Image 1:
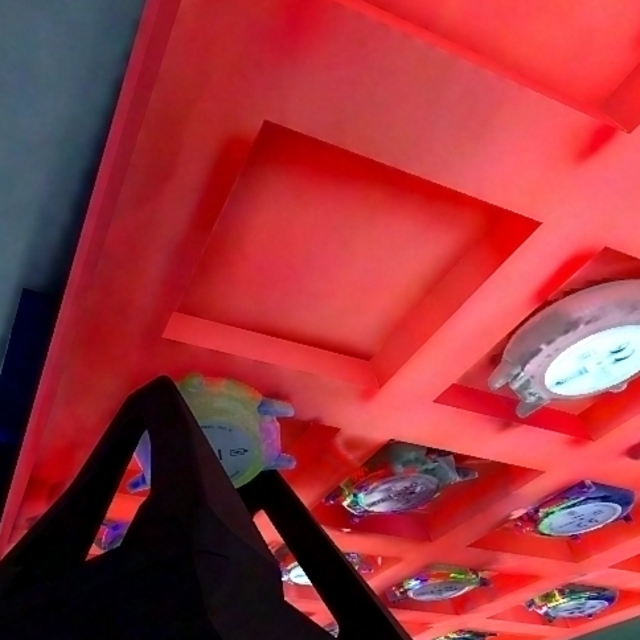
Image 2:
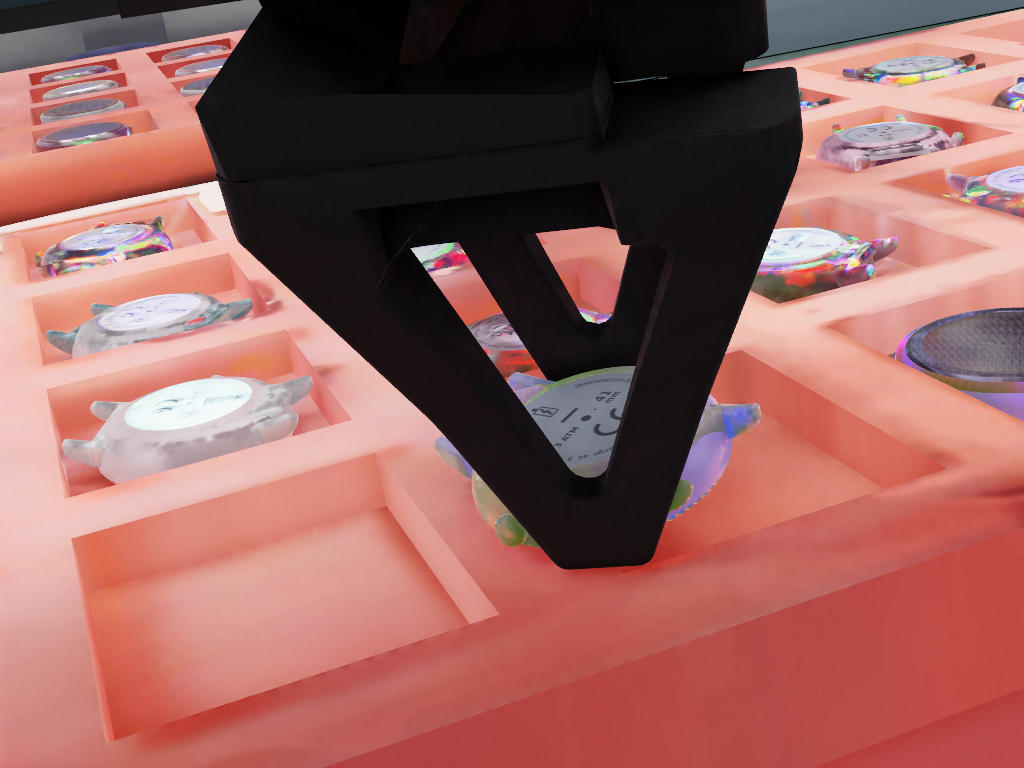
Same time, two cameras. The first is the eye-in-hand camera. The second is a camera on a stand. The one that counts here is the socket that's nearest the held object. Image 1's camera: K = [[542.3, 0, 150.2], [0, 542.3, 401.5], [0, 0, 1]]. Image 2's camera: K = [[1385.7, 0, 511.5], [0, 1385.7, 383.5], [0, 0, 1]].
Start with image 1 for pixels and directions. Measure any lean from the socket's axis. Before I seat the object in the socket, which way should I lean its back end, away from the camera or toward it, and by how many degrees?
Away from the camera, by 10 degrees.
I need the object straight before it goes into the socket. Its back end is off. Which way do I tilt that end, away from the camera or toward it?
Away from the camera.
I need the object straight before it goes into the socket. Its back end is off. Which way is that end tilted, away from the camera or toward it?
Toward the camera.
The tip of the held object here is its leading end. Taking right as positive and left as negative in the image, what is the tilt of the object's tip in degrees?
-2°
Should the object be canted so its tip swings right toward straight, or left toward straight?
Right
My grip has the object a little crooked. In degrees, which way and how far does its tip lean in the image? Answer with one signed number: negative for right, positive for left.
2°
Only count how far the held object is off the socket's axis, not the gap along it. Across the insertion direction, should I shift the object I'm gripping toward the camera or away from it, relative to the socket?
I should shift it away from the camera.
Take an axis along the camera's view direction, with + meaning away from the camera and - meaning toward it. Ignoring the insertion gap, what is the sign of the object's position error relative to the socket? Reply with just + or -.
-
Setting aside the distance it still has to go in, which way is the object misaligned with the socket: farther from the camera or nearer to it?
Nearer
